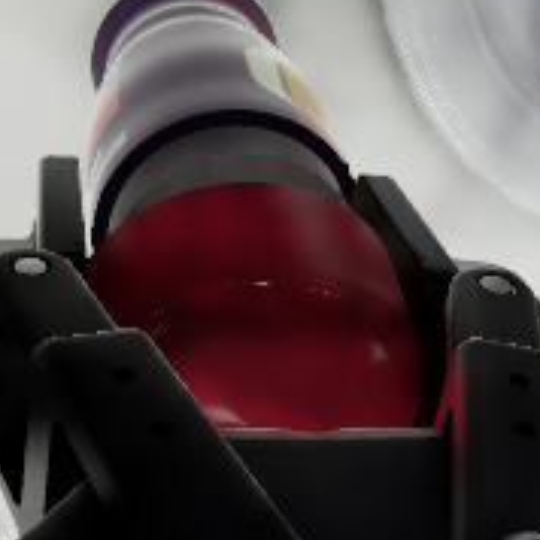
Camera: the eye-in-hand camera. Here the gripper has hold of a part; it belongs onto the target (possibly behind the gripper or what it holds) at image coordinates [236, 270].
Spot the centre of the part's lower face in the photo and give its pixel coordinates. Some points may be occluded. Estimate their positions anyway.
(233, 319)

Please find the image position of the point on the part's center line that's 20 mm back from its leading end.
(250, 415)

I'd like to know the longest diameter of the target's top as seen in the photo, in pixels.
256 px

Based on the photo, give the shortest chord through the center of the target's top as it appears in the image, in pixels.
216 px

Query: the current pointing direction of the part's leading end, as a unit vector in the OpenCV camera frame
[0.02, -0.53, 0.85]

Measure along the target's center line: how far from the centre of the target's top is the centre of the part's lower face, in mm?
14.0 mm

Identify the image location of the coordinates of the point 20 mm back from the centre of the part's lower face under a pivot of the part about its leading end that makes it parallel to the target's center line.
(249, 399)

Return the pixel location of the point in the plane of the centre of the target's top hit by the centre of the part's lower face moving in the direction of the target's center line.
(223, 272)

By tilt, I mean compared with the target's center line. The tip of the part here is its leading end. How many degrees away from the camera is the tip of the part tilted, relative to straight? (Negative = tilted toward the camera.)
-8.2°

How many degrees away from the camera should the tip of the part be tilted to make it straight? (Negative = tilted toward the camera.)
8.2°
